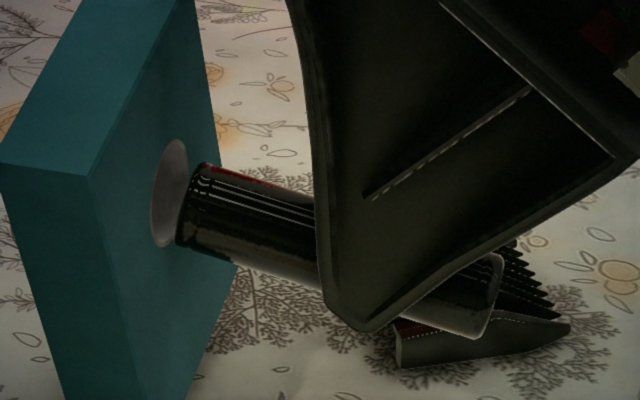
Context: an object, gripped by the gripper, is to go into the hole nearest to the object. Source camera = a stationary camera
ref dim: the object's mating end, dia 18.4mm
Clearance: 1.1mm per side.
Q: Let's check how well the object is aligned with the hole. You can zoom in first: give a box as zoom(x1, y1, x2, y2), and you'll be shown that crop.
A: zoom(120, 70, 370, 320)
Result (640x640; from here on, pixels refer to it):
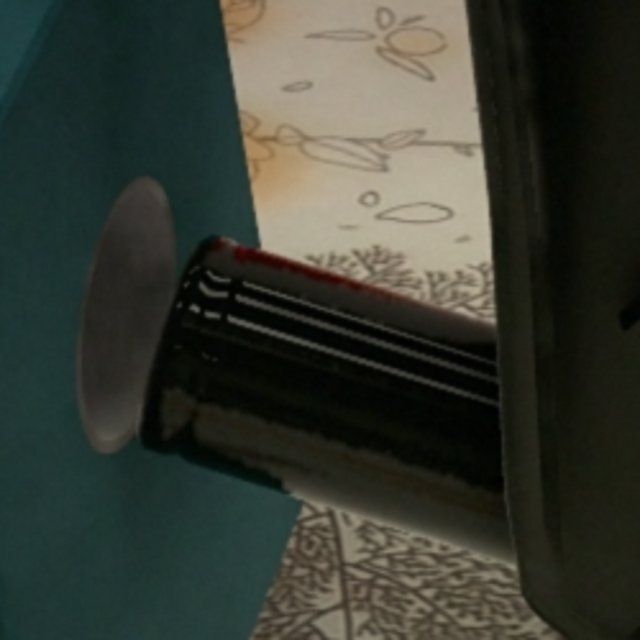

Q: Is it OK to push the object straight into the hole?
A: No. Tilt the object's tail end 8.7° up in the image and 12.6° toward the camera, pivoting on its leading end. Move the object 1 mm up in the image and 1 mm toward the camera. Then guide it straight in.

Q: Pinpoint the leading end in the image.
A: [167, 338]

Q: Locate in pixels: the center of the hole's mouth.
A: [127, 316]

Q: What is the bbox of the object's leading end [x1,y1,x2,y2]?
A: [131, 230, 203, 445]

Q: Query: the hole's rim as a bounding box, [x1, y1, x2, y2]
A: [81, 190, 170, 440]

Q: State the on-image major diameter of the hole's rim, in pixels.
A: 252

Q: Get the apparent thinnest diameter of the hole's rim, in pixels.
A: 82

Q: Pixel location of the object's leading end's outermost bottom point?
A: [133, 446]

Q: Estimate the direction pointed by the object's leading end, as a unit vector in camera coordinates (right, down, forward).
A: [-0.95, -0.30, 0.02]

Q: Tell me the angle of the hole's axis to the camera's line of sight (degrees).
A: 71.2

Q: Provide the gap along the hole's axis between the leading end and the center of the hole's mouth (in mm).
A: 3

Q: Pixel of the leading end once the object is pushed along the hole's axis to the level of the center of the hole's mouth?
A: [130, 332]

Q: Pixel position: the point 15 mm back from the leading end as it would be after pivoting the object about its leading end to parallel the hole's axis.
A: [343, 365]

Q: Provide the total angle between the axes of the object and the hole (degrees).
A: 15.2
